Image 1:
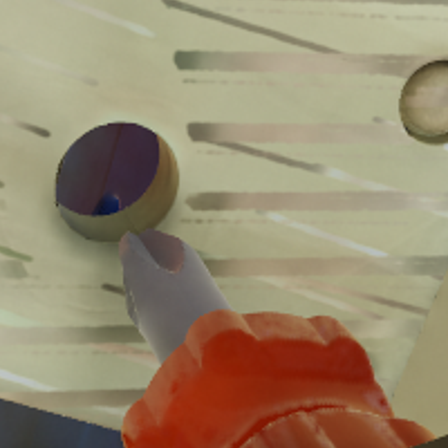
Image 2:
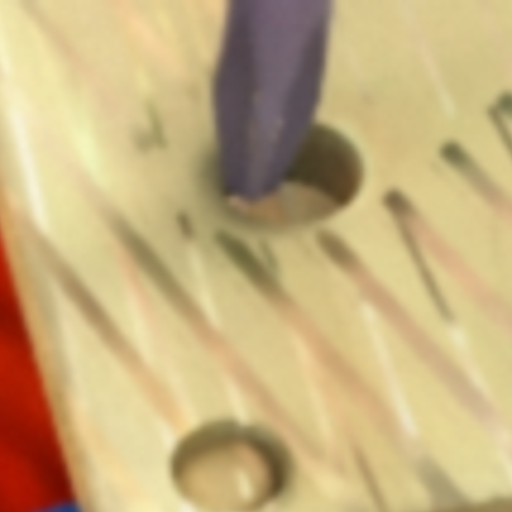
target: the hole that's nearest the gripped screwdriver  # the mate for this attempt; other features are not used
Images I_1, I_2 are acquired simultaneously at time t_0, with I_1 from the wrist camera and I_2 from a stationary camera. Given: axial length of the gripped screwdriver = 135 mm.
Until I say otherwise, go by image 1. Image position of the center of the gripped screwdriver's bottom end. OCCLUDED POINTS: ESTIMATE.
[139, 247]
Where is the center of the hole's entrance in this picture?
[117, 183]
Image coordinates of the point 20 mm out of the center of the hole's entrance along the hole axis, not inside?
[159, 247]
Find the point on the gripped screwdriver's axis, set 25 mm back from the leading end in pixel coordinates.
[185, 320]
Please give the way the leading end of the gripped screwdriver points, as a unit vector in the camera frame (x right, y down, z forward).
[-0.22, -0.16, 0.96]
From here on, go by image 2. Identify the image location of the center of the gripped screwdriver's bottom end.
[250, 191]
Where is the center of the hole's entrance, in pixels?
[290, 169]
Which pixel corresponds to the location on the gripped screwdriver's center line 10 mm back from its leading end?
[263, 110]
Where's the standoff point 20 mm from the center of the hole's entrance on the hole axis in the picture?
[314, 12]
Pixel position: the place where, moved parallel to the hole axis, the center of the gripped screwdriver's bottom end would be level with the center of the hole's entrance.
[247, 211]
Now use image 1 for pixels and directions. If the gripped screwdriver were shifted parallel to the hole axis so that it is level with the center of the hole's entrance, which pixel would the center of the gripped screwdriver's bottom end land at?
[133, 238]
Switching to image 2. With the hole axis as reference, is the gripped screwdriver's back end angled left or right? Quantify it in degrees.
1 degree right
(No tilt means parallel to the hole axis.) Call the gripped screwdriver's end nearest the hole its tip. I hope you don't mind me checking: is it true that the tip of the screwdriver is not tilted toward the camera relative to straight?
No
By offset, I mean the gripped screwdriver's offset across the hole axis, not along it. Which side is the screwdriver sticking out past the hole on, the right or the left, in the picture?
left
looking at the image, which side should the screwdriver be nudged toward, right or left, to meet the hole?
right
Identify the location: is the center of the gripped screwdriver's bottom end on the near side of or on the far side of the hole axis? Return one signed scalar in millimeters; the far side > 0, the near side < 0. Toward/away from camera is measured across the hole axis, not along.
-6.3
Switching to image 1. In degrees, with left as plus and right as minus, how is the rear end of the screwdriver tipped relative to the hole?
+2°
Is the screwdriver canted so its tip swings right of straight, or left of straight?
Right
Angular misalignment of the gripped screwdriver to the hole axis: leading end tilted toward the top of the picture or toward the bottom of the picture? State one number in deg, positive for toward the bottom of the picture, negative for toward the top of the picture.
4
